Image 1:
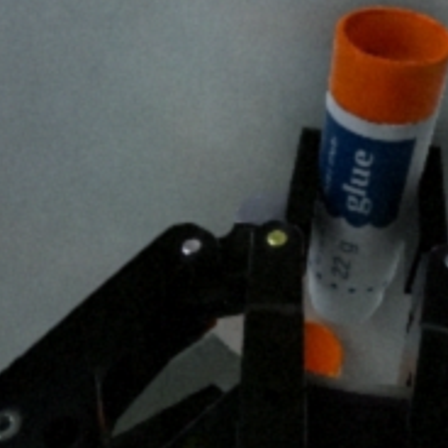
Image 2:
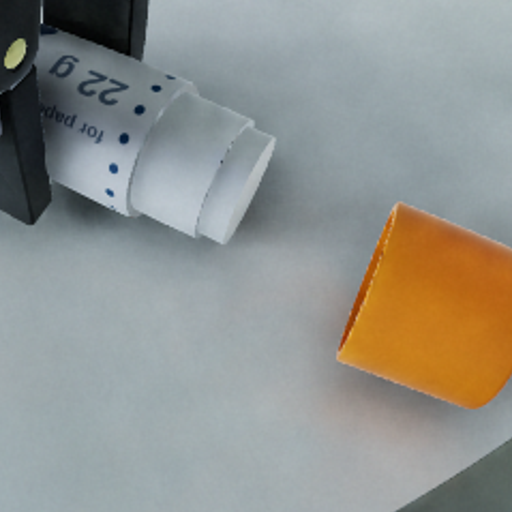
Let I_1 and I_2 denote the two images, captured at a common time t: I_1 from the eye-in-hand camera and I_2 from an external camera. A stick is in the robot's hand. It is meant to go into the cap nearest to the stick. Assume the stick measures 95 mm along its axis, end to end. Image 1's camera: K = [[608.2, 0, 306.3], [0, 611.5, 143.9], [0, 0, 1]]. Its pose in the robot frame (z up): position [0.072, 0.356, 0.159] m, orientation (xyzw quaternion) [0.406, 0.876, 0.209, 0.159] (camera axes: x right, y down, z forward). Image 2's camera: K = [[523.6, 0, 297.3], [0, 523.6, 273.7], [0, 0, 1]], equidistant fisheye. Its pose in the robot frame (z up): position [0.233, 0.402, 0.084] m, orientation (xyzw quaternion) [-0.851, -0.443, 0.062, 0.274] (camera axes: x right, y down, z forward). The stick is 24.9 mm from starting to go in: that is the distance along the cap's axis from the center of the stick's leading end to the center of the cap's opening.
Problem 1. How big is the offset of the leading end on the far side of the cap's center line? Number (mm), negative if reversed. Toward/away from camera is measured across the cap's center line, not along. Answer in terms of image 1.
2.6
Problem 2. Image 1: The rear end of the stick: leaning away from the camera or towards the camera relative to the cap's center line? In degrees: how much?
8° towards
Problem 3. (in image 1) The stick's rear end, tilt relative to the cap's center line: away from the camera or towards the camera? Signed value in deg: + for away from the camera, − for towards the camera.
-8
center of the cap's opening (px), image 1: (303, 350)
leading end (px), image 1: (343, 297)
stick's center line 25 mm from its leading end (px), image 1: (354, 244)
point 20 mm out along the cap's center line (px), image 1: (309, 307)
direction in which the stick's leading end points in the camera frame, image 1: [-0.09, 0.78, 0.62]
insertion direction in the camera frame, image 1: [-0.11, 0.86, 0.50]
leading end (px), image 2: (249, 191)
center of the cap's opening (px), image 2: (366, 280)
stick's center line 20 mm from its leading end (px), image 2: (153, 146)
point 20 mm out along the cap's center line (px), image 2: (252, 236)
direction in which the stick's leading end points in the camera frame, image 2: [0.90, 0.43, 0.05]
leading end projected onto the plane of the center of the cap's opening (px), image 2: (379, 240)
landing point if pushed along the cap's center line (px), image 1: (333, 350)
